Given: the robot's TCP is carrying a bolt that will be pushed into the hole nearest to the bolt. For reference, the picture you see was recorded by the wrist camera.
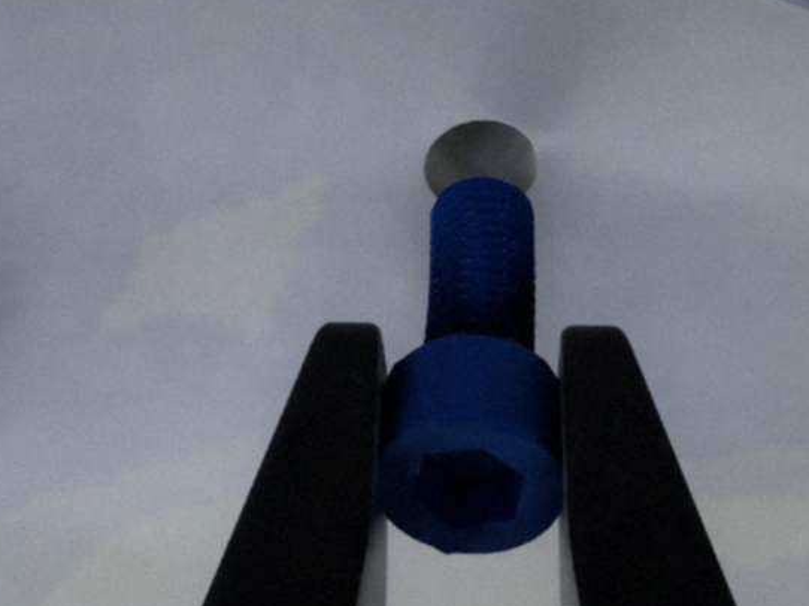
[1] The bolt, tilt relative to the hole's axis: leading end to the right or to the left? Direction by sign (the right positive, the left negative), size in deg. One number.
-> 6
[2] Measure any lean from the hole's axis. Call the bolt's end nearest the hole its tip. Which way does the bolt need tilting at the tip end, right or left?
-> Left
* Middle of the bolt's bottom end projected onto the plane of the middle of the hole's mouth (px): (476, 161)
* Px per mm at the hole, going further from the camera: 10.2
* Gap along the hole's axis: 6.8 mm
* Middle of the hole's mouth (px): (481, 167)
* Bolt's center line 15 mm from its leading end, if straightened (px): (497, 345)
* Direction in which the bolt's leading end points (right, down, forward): [0.12, -0.56, 0.82]
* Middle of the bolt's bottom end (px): (482, 213)
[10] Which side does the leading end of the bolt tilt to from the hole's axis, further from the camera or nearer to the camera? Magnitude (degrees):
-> 1° nearer
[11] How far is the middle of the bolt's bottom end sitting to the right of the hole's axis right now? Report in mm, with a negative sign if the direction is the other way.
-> -0.3
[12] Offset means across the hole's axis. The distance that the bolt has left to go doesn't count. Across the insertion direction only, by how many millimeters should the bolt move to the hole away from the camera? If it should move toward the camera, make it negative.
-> +0.7 mm
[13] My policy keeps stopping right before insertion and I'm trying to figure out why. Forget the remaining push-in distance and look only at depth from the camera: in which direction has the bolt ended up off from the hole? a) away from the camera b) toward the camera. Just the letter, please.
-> b
